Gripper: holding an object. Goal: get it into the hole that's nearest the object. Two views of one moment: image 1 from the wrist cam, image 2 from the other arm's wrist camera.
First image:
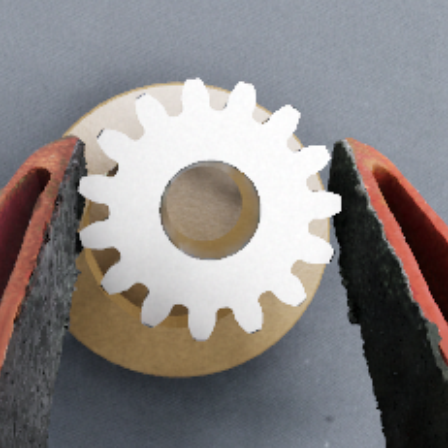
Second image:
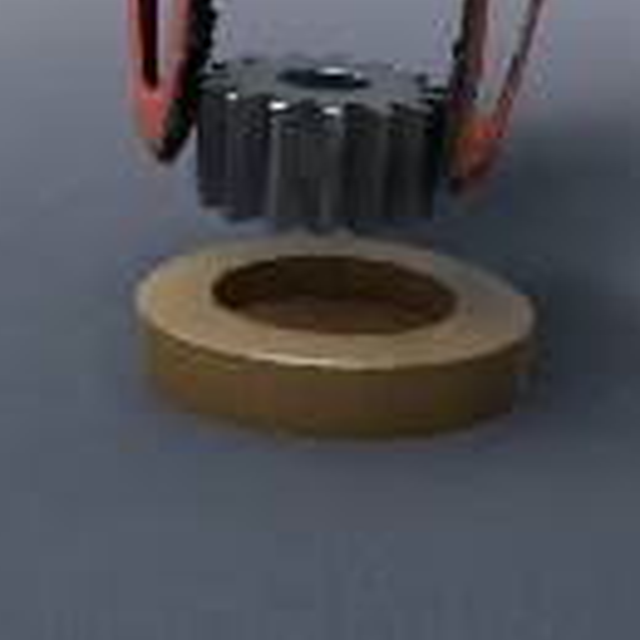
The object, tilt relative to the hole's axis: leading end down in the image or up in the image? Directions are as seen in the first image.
Down
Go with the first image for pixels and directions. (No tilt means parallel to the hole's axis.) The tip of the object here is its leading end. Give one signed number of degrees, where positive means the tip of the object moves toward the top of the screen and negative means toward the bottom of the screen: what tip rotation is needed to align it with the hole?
3
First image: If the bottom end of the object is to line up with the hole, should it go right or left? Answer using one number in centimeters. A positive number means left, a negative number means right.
0.37
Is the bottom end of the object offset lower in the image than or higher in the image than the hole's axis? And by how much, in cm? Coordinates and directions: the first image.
Higher, 1.06 cm
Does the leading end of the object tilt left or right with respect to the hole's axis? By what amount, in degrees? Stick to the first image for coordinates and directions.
Right, 3°
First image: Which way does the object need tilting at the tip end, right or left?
Left
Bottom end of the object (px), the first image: (204, 203)
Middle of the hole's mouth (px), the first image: (180, 236)
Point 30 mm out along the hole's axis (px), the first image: (187, 261)
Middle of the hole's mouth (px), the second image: (335, 292)
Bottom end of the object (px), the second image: (314, 199)
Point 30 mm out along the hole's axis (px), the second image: (339, 157)
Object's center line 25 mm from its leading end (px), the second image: (323, 80)
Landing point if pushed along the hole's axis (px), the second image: (312, 308)
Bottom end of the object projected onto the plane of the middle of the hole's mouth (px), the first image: (195, 193)
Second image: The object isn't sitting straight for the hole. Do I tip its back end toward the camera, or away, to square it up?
Away
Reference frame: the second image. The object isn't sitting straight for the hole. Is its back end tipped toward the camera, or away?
Toward
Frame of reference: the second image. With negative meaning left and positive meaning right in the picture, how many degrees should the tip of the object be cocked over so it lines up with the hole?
3°
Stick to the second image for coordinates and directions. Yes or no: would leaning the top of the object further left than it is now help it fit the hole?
yes
